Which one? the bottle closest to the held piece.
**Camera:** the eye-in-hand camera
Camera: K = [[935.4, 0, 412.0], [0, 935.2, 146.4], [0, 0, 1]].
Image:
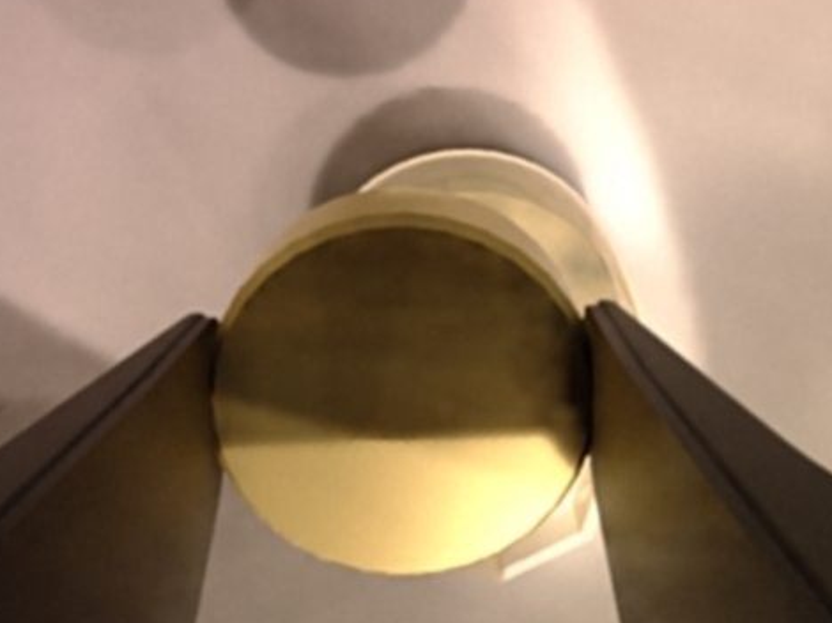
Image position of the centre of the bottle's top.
(483, 467)
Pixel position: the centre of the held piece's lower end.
(404, 360)
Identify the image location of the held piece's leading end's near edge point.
(394, 186)
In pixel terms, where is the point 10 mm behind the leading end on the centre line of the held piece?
(401, 407)
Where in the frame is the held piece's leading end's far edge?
(413, 520)
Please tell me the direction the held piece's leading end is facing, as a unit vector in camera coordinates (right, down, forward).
[0.02, -0.21, 0.98]
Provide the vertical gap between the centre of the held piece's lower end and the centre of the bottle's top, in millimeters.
4.3 mm
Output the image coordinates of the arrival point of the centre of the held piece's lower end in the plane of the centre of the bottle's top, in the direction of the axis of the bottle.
(404, 340)
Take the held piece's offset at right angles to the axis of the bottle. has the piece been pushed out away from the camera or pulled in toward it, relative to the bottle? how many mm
pulled in toward the camera, 16.2 mm
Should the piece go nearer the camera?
No
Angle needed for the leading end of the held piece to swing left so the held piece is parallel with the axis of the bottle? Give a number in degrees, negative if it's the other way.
0
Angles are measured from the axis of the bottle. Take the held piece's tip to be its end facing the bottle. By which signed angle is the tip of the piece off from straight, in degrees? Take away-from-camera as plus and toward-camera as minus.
+4°
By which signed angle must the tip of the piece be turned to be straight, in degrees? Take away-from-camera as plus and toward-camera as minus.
-4°
